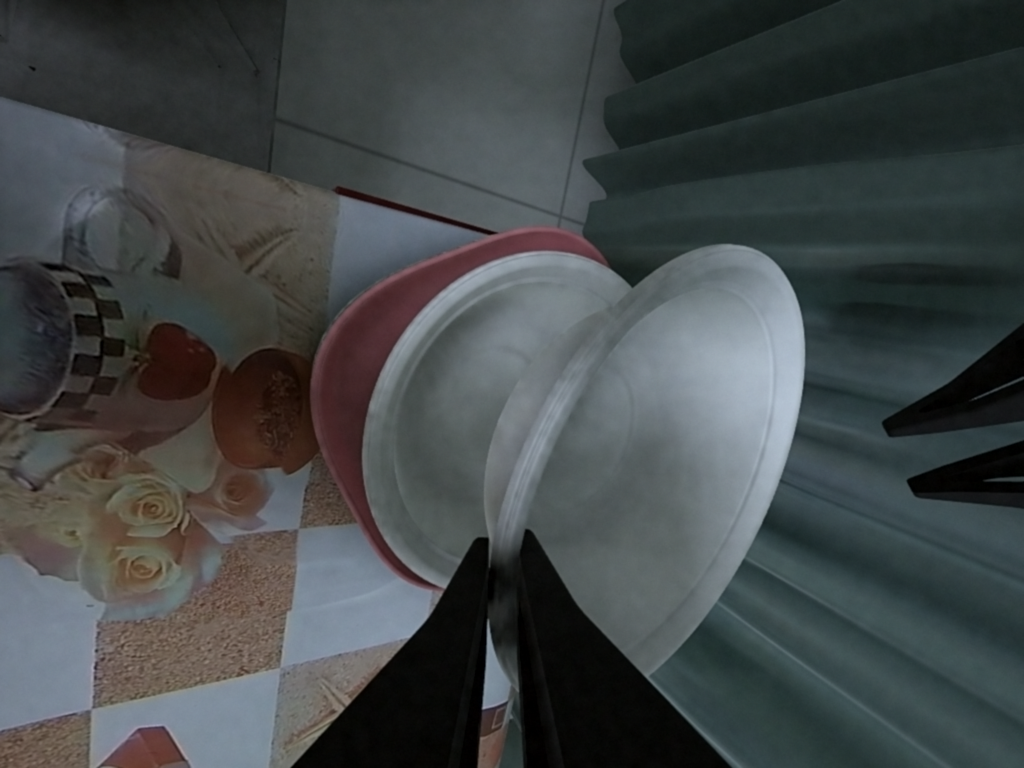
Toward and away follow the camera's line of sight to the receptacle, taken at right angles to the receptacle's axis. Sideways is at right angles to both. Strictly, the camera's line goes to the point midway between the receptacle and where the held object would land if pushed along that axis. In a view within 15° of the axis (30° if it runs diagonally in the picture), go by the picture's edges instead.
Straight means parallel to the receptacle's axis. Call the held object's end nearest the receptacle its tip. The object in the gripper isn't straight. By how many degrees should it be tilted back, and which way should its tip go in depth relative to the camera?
9°, tip away from the camera
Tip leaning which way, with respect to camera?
Toward the camera.
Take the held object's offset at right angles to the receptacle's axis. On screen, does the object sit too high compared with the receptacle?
Yes
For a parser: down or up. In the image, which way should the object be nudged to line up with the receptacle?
down
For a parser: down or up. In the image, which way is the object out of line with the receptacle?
up
